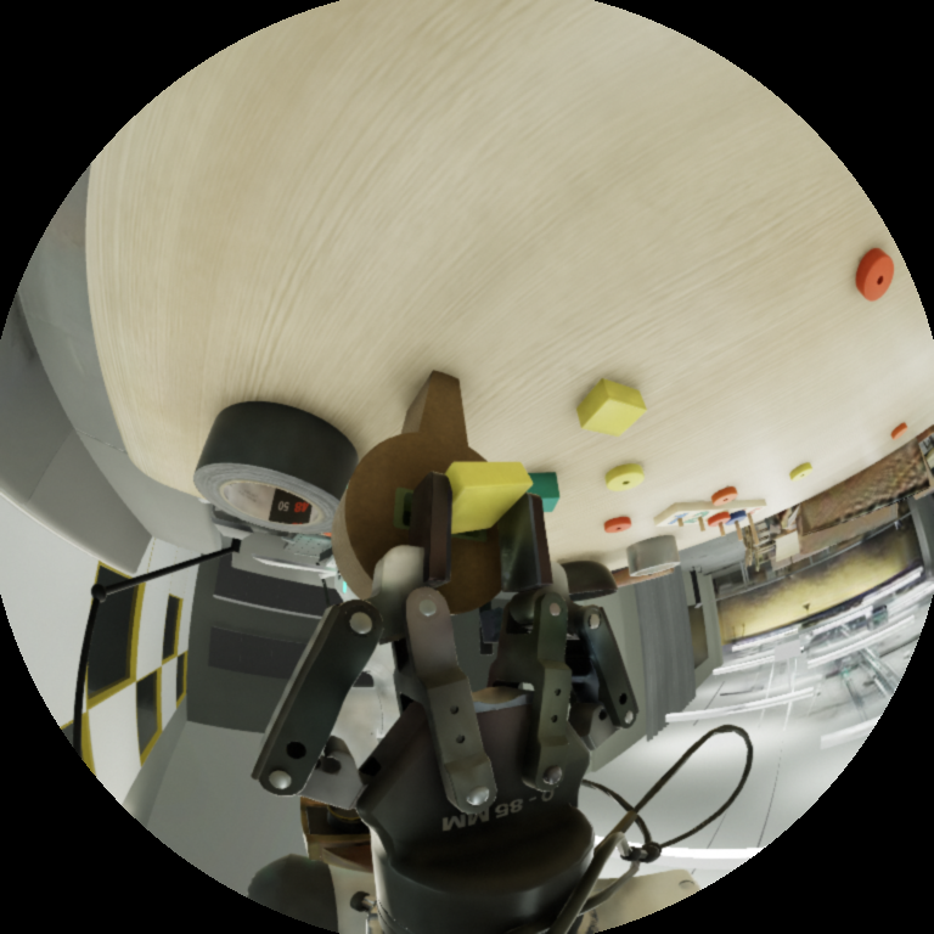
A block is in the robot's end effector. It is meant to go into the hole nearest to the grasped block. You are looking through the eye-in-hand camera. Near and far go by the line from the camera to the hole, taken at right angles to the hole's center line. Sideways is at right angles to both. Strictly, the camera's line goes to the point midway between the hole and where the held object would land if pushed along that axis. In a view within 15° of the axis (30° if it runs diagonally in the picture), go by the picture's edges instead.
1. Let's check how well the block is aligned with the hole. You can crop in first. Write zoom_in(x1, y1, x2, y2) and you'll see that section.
zoom_in(350, 430, 530, 610)
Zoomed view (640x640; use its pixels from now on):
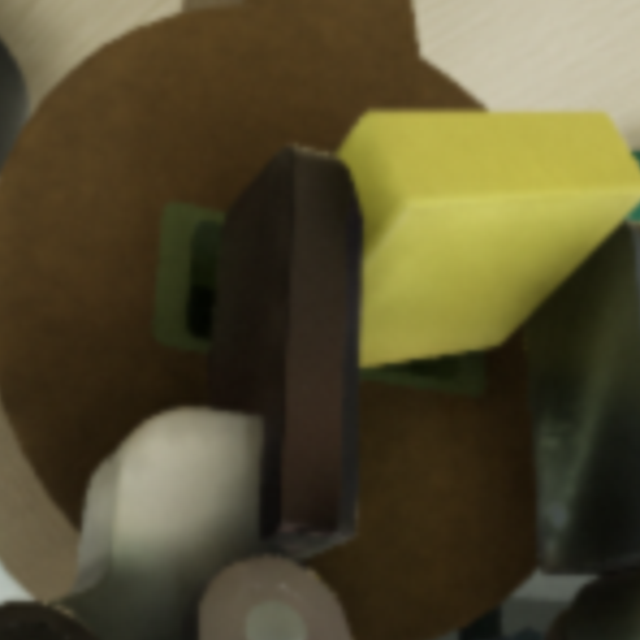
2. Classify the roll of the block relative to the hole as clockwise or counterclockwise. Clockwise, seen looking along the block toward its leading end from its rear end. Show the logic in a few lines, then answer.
Across its leading end, its midline runs from (357, 283) to (393, 366)
Matched to the hole, that would run from (370, 284) to (380, 366)
So it's rolled about 17° counterclockwise
Answer: counterclockwise
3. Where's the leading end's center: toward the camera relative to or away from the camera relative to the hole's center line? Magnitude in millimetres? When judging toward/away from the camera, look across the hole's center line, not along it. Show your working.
Leading end at (374, 324), hole at (330, 303)
Gap along the axis ≈ 4.9 mm
Pushed straight in, it lands at (355, 337)
Its miss has a component of 0.9 px away from the camera
Scale that way ≈ 7.22 px/mm
Offset = 0.9 / 7.22 = 0.1 mm
Answer: away, 0.1 mm
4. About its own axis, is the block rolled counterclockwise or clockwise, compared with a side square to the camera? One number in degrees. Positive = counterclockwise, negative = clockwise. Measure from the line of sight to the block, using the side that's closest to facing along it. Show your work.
Across its leading end, its midline runs from (357, 283) to (393, 366)
Square to the camera, that would run from (337, 293) to (412, 355)
So it's rolled about 34° clockwise
Answer: -34
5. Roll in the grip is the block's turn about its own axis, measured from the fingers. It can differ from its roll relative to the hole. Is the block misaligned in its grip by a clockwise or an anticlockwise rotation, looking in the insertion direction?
Anticlockwise
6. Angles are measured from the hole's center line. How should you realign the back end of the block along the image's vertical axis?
Tilt it down
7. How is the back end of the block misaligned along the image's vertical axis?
Tilted up
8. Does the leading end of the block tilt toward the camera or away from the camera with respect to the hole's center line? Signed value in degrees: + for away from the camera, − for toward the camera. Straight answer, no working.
-8
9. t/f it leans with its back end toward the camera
false
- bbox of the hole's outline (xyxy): [185, 217, 459, 381]
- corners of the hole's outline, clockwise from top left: (193, 217), (456, 273), (459, 381), (185, 335)
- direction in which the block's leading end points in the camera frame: [-0.46, 0.63, 0.63]
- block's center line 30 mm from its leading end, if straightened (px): (522, 224)
